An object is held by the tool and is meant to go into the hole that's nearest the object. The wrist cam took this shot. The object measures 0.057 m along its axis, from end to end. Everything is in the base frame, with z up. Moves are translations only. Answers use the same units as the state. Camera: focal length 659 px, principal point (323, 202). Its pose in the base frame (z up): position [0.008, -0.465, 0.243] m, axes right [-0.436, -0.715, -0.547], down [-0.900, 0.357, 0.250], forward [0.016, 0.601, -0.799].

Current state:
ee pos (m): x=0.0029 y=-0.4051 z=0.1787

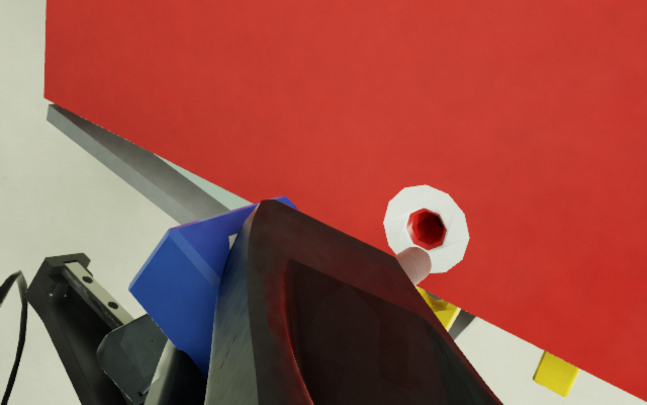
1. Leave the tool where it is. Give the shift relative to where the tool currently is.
x=0.0000 y=0.0000 z=0.0000
